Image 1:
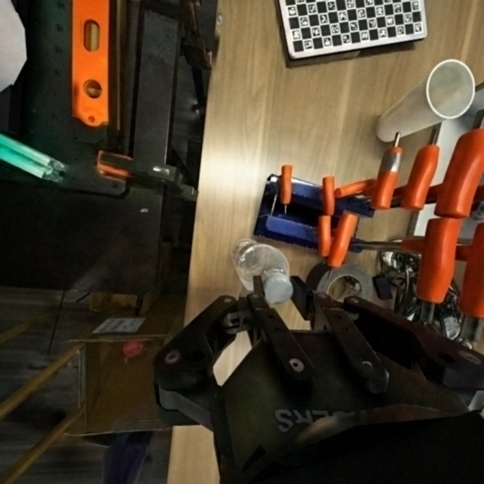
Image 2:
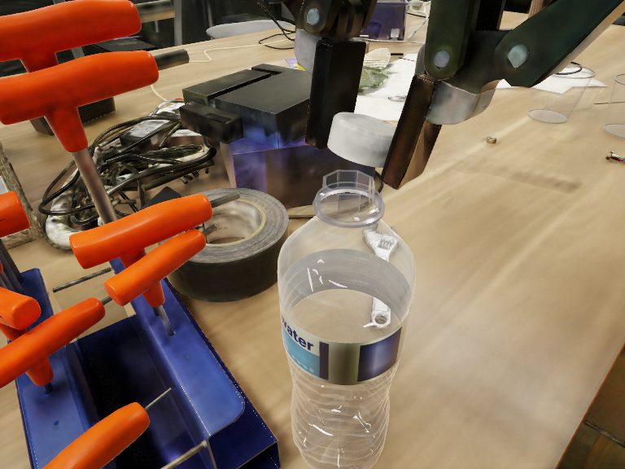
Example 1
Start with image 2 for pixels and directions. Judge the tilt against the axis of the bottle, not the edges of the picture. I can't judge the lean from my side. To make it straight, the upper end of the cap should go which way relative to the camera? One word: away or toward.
toward
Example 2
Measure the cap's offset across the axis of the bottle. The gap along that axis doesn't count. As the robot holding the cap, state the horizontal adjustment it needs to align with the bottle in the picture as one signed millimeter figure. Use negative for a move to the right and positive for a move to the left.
+4.2 mm
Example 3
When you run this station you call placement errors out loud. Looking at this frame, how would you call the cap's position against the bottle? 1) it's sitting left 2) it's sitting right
2
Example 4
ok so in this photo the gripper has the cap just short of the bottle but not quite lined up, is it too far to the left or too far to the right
too far to the right
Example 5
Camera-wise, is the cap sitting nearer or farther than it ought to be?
nearer
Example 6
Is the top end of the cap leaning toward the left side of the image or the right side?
Right side
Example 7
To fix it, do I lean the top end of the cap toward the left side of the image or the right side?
Left side
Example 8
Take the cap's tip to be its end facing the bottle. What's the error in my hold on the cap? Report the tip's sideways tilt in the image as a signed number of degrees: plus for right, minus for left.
-13°
